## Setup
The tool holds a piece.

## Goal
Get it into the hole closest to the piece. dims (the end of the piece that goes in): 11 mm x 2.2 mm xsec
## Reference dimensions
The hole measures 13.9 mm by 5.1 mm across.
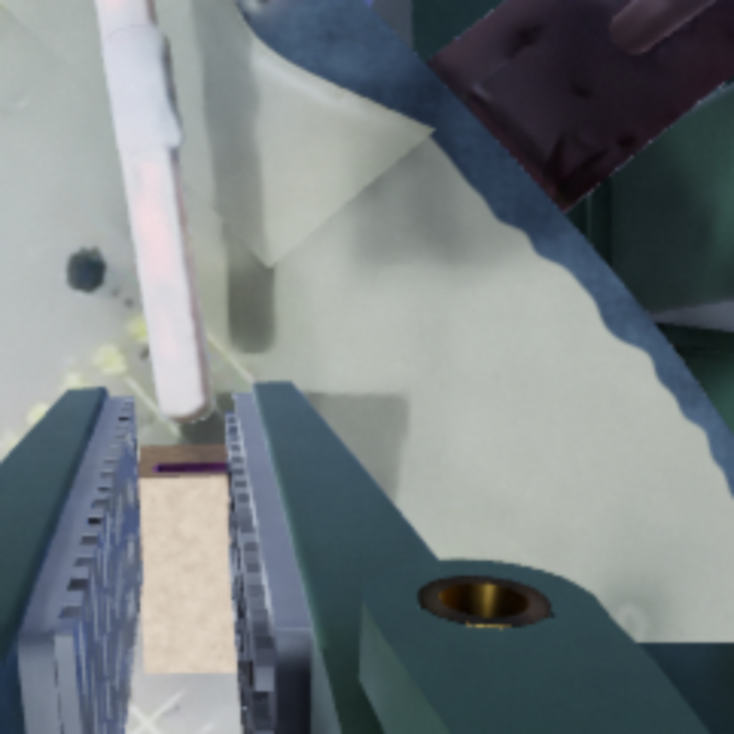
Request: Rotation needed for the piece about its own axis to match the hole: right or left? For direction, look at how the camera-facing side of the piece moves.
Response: left

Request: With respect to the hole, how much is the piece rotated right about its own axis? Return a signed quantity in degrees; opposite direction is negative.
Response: +12.0

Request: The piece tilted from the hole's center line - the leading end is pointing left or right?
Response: right

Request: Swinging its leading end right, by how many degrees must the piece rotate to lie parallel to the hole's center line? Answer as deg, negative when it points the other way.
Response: -6.3

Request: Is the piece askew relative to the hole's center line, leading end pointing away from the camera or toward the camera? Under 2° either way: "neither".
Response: toward

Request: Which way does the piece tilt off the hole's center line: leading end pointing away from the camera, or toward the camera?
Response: toward

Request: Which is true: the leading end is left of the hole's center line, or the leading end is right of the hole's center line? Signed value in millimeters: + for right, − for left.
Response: 0
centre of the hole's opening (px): (192, 467)
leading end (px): (189, 423)
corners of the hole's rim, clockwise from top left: (157, 464), (227, 462), (228, 470), (156, 472)
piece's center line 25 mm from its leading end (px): (171, 297)
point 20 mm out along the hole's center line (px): (189, 369)
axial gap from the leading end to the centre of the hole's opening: 9 mm
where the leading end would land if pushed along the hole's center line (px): (191, 467)
